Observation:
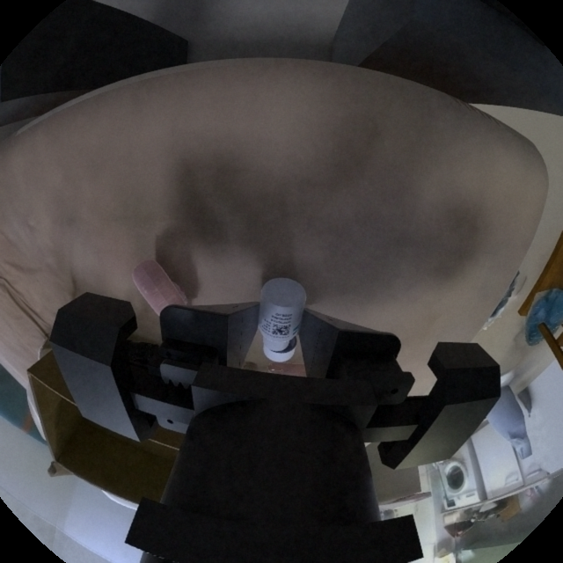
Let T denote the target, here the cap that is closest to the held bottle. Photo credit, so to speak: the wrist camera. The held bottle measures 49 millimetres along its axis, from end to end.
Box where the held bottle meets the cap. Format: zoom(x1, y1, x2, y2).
zoom(210, 270, 310, 370)
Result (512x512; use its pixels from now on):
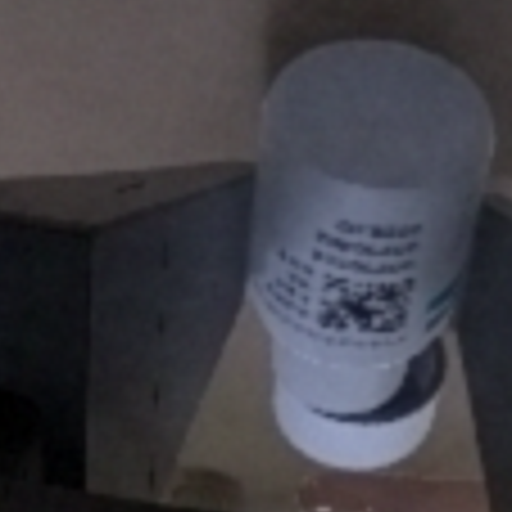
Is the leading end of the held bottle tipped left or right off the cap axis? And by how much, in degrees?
left, 1°
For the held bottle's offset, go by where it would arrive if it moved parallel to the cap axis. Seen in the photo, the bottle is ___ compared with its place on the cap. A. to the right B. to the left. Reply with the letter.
B
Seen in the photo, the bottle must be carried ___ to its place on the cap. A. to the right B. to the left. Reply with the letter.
A
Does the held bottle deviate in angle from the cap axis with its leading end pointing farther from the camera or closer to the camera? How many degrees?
farther, 1°
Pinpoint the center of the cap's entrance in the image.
(361, 355)
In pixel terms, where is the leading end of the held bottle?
(338, 359)
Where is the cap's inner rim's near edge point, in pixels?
(352, 413)
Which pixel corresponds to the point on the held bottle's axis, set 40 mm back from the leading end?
(373, 158)
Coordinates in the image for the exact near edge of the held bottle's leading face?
(330, 413)
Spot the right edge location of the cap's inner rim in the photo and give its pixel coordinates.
(435, 365)
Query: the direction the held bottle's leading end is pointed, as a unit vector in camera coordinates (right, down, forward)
[-0.12, 0.77, 0.63]
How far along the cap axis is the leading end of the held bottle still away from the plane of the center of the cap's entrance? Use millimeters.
1 mm
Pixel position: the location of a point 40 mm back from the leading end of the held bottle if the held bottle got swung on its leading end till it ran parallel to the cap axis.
(366, 151)
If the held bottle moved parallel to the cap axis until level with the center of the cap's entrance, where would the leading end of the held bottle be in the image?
(338, 363)
